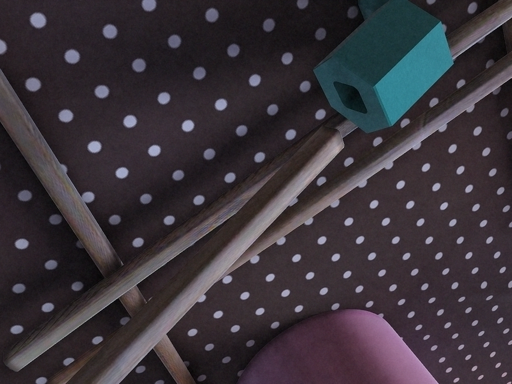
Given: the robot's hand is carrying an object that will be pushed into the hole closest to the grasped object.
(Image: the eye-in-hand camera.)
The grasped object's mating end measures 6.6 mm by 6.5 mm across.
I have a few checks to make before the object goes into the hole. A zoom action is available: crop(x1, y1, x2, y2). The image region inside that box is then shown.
crop(240, 70, 420, 250)
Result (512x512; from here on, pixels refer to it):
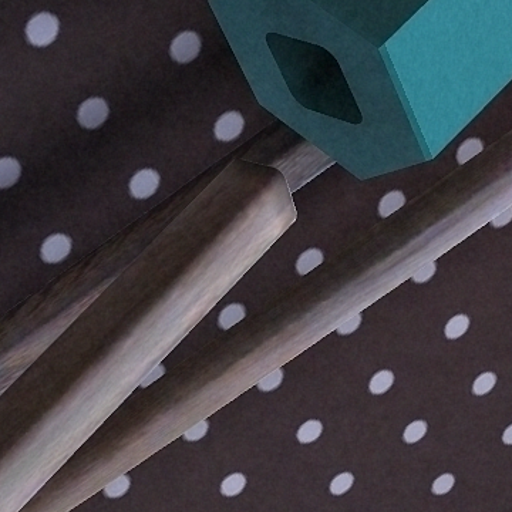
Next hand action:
Swing the object's rear end 11° farther from the camera, pivoting on its leading end. Roll it 3° counterclockwise, as seen from its rear end. Shift the object 4 mm up in the image. Then guide it straight in.
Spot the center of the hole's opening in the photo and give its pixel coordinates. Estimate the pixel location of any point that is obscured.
(313, 78)
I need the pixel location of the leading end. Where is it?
(267, 187)
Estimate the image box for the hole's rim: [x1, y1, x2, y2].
[259, 28, 368, 129]
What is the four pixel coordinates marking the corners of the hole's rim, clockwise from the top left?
(259, 28), (332, 49), (368, 129), (296, 105)
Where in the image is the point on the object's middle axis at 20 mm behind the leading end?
(130, 325)
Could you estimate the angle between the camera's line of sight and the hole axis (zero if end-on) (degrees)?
65
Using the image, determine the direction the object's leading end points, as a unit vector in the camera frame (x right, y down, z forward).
[0.65, -0.65, 0.40]
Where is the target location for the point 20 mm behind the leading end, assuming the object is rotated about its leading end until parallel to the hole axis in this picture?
(117, 333)
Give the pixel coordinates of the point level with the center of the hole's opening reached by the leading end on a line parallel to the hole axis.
(346, 109)
